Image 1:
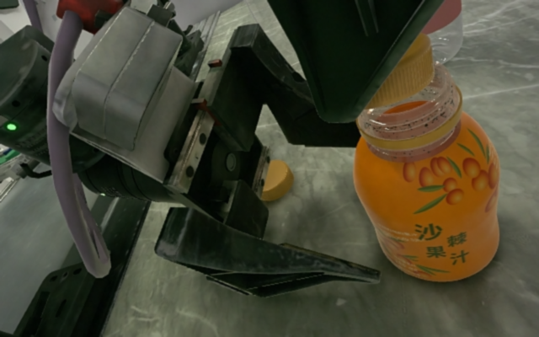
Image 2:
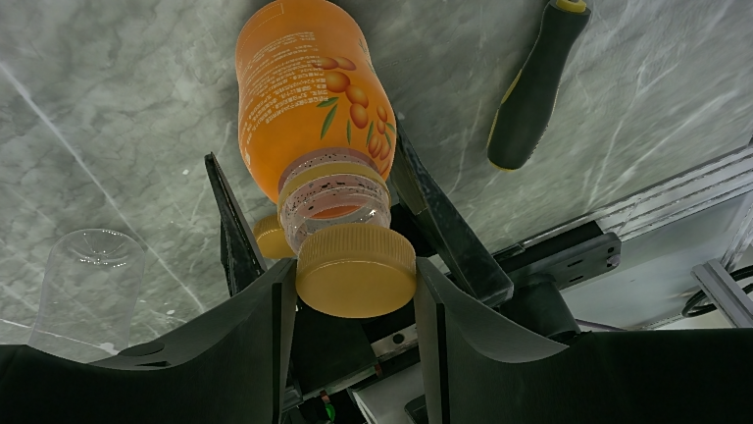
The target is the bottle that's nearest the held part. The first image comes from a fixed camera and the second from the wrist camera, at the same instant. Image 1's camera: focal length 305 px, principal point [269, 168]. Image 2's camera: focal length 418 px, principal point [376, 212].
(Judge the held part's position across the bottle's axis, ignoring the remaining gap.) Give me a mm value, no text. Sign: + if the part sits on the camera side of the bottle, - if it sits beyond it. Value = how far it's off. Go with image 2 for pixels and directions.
-7.6
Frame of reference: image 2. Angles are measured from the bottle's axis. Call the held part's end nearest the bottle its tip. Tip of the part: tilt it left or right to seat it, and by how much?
Left by 12°
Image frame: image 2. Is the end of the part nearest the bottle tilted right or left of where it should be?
right
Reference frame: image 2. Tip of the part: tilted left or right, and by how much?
Right by 12°
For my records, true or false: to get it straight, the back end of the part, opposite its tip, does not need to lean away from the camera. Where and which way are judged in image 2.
False
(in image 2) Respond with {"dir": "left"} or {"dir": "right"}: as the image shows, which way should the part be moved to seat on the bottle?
{"dir": "left"}
